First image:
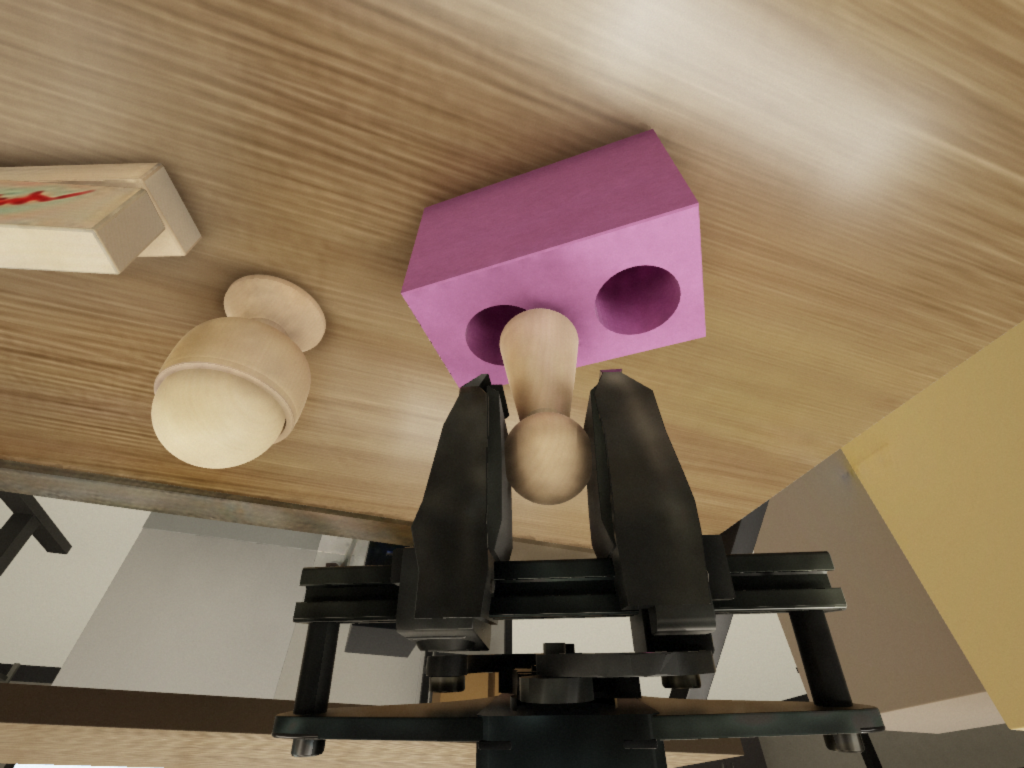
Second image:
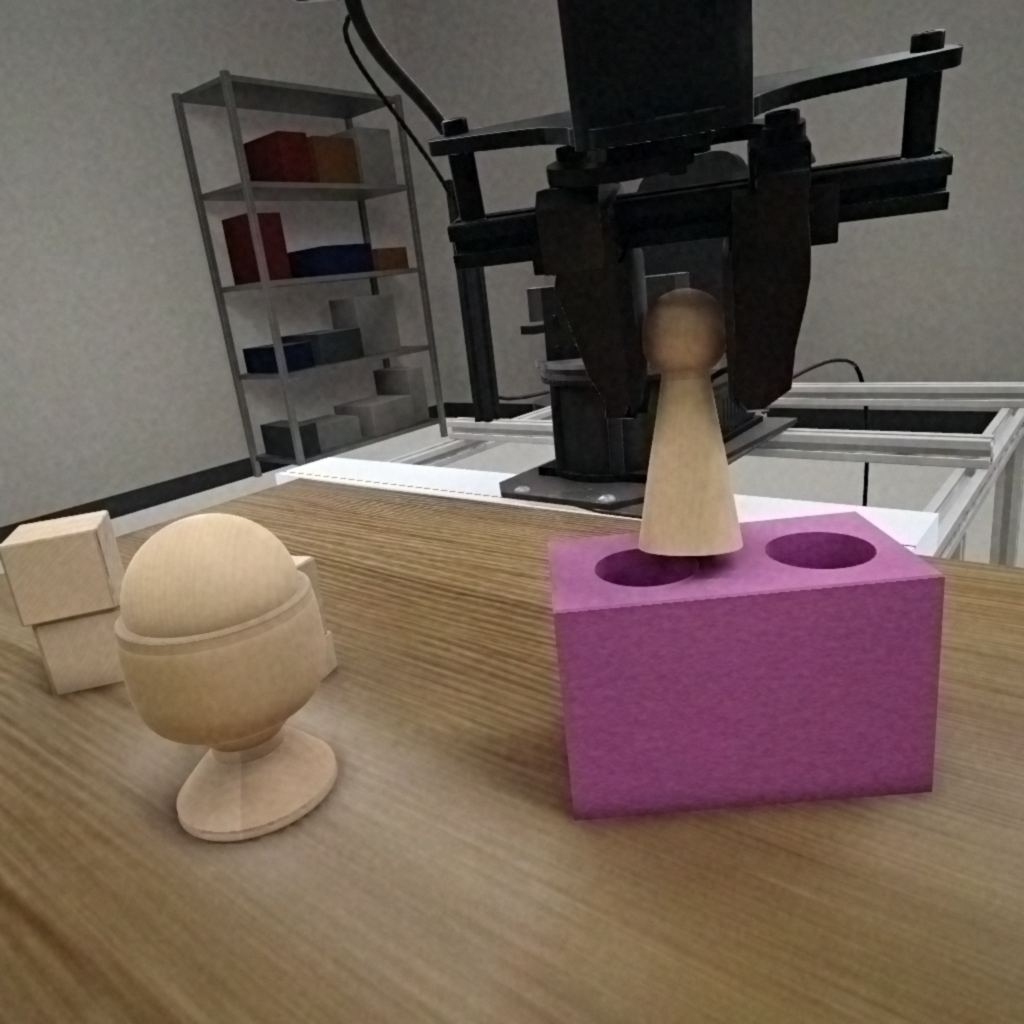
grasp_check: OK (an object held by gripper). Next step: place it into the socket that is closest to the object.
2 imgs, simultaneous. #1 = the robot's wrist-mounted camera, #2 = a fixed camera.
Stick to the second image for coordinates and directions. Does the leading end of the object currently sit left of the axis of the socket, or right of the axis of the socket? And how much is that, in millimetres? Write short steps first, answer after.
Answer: Leading end at (689, 547), socket at (646, 566)
Gap along the axis ≈ 4.7 mm
Pushed straight in, it lands at (690, 565)
Its miss has a component of 44.7 px right
Scale that way ≈ 4.19 px/mm
Offset = 44.7 / 4.19 = 10.7 mm
Answer: 10.7 mm right
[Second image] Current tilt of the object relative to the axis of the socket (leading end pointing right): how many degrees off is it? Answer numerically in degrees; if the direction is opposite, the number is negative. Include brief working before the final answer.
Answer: Leading end at (689, 547)
50 mm back along its center line: (684, 334)
If it were straight, that would be at (680, 334)
The difference has a component of 5.3 px right
At about 4.54 px/mm, that's 5.3 / 4.54 = 1.2 mm
Its back end leans asin(1.2 / 50) = 1° that way, so its leading end points left
Answer: -1
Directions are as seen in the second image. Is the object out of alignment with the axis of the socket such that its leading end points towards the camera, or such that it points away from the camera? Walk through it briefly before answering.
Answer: If it were straight, the object would be seen about 69° from end-on
It's seen about 80° from end-on
Its back end leans 80 - 69 = 11° away from the camera, so its leading end points towards the camera
Answer: towards
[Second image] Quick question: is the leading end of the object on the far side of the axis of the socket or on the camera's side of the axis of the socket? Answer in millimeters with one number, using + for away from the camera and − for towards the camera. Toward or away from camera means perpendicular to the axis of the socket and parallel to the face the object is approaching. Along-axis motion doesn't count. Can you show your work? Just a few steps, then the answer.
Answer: The second image: leading end at (689, 547), socket at (646, 566)
The first image: leading end at (538, 343), socket at (504, 337)
Let g be the gap along the axis, d the offset away from the second image's camera, and s the offset to the right in the second image
s ≈ 10.7 mm
In the second image it looks 4.0 mm out along the axis: 0.93 g + 0.37 d - 0.01 s = 4.0
In the first image it looks 1.8 mm out along the axis: 0.65 g - 0.75 d - 0.15 s = 1.8
Solving: g = 4.6 mm, d = -0.5 mm
Answer: -0.5
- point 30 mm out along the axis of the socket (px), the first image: (503, 408)
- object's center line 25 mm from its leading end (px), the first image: (542, 391)
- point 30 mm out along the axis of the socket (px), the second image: (638, 446)
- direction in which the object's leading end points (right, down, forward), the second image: [0.05, 0.99, 0.12]
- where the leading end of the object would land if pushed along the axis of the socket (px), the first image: (538, 333)
